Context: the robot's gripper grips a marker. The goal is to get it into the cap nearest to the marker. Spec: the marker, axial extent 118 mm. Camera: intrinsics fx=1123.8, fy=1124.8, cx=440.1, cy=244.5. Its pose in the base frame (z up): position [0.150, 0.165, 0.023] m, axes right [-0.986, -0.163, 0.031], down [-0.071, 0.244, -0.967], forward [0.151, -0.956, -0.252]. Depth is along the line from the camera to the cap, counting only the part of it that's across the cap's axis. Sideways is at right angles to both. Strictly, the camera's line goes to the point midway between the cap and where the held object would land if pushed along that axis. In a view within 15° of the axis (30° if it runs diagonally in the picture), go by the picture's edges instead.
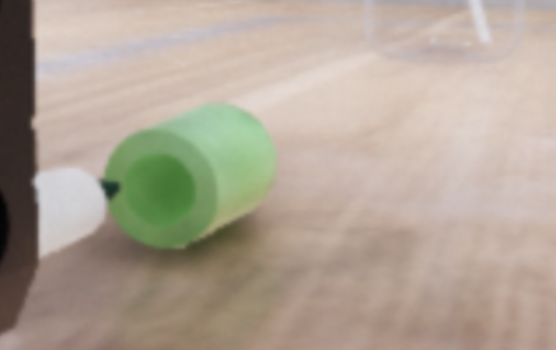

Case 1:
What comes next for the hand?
Tilt the marker's tail end 3 deg toward the bottom of the picture, pivoting on its leading end. Shift the marker 2.5 mm toward the bottom of the picture and 1.2 mm toward the viewer. Then slide it straight in.
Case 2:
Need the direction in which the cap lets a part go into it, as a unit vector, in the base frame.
[0.00, -1.00, -0.01]
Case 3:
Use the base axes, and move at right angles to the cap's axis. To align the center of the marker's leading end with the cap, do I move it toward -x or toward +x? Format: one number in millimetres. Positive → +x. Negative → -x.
-2.2
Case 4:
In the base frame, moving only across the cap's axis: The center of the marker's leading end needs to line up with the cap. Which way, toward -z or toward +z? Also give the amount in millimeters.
-z, 1.7 mm
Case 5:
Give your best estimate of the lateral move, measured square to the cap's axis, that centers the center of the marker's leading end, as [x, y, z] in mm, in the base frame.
[-2.2, 0.0, -1.7]
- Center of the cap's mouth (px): [159, 189]
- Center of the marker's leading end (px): [109, 189]
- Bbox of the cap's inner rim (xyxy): [124, 152, 195, 226]
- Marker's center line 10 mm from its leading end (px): [67, 203]
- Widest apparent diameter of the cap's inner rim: 76 px
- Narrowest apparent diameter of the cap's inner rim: 68 px
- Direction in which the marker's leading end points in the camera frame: [0.18, -0.20, 0.96]
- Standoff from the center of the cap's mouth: 9.6 mm
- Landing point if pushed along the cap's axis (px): [143, 175]
